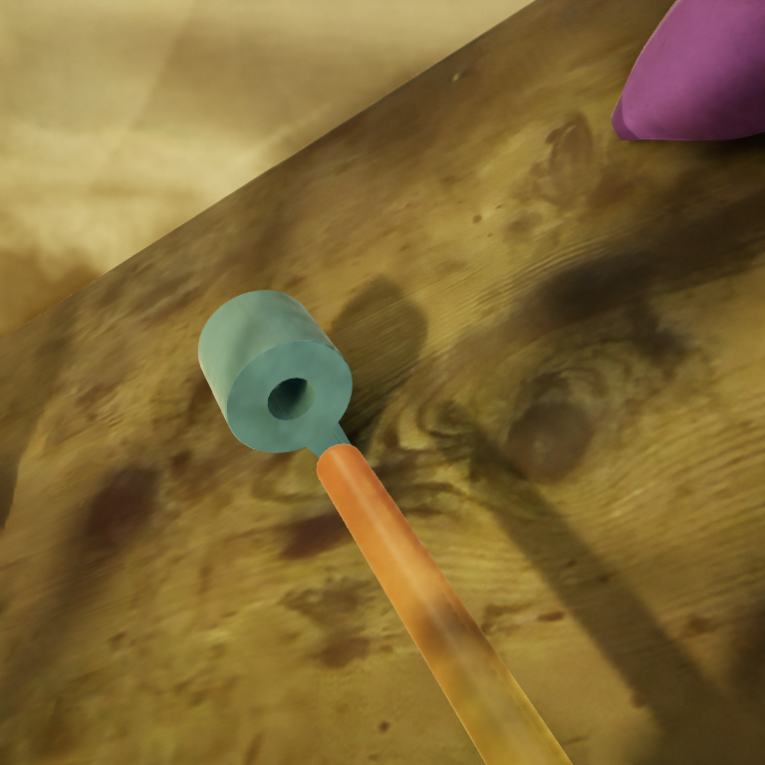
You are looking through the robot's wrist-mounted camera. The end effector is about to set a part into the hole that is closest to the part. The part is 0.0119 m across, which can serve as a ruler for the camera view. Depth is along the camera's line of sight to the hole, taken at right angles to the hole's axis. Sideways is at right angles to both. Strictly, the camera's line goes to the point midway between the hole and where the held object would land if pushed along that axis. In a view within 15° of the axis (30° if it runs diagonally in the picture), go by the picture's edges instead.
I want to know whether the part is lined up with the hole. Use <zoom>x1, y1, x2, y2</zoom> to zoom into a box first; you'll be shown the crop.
<zoom>240, 280, 550, 590</zoom>
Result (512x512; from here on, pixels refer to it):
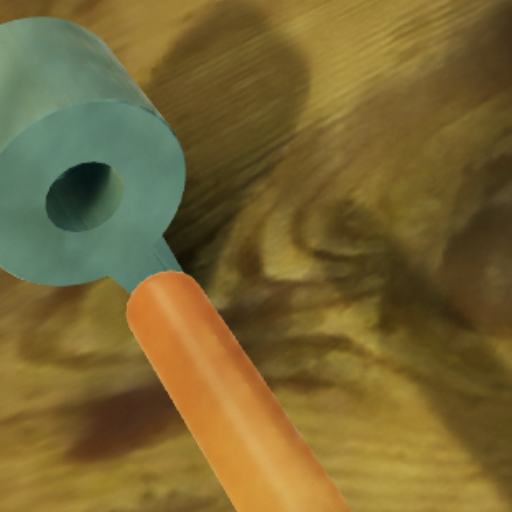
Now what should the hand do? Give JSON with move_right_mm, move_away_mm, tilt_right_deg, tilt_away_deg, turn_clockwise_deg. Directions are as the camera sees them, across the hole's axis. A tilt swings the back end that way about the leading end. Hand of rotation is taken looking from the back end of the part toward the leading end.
{"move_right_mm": -1.6, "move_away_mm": 2.5, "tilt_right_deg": 0, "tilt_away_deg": -1, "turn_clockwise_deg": 0}
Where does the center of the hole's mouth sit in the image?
x=85, y=197
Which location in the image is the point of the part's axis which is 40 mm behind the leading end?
x=277, y=484
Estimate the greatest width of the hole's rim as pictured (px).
83 px
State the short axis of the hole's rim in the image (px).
64 px
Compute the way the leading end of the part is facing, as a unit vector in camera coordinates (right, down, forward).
[-0.42, -0.52, 0.74]
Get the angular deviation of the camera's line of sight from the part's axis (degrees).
45°
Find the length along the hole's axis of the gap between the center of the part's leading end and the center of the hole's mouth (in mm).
32 mm
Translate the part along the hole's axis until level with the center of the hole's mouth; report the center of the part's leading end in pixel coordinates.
x=87, y=182
